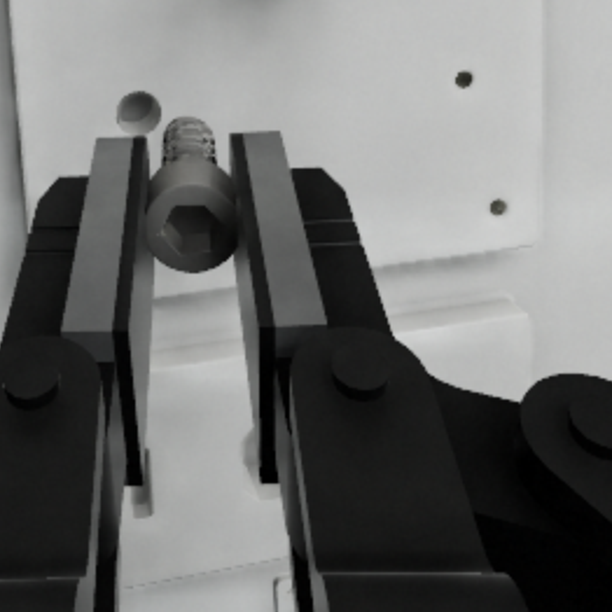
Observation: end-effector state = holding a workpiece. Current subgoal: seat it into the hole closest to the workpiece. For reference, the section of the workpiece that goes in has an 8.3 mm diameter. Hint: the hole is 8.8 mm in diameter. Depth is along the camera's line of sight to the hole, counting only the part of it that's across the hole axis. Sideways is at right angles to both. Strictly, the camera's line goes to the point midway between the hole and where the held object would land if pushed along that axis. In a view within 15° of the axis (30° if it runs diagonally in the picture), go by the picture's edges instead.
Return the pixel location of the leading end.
[188, 139]
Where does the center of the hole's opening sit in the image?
[138, 114]
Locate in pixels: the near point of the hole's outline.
[127, 95]
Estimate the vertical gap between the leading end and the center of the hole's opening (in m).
0.0314 m
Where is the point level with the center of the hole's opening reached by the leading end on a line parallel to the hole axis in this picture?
[156, 91]
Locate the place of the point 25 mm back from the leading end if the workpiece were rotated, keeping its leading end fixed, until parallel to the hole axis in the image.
[226, 196]
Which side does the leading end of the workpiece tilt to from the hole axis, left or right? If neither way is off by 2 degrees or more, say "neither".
Right
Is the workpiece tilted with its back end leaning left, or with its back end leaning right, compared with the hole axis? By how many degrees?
Left, 12 degrees
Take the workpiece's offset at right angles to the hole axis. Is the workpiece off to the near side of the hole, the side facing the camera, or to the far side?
near
